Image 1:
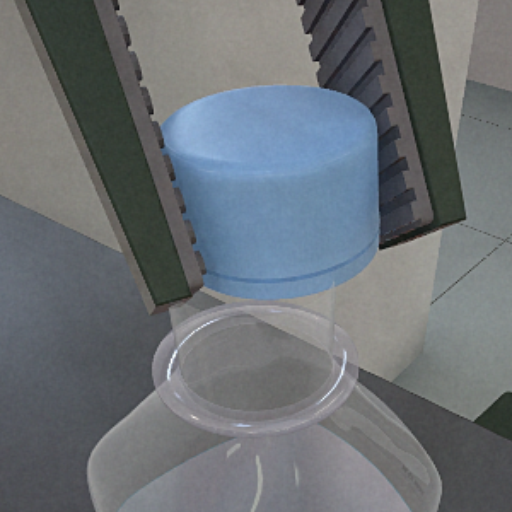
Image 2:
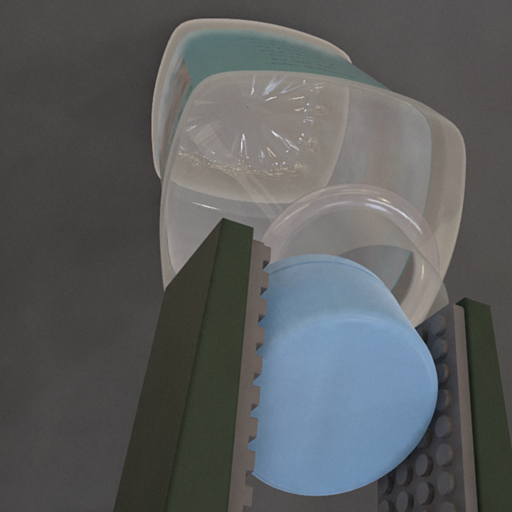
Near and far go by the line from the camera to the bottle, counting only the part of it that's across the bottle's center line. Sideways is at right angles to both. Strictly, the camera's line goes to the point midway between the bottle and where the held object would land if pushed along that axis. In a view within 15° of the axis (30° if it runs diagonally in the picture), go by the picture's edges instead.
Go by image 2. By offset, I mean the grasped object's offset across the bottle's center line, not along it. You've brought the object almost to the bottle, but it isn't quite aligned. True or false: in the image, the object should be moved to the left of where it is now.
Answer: False
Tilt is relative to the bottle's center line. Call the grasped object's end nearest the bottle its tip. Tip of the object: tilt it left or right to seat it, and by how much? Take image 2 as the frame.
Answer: Right by 2°
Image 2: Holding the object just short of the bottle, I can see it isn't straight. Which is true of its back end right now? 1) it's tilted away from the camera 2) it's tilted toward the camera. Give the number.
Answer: 1
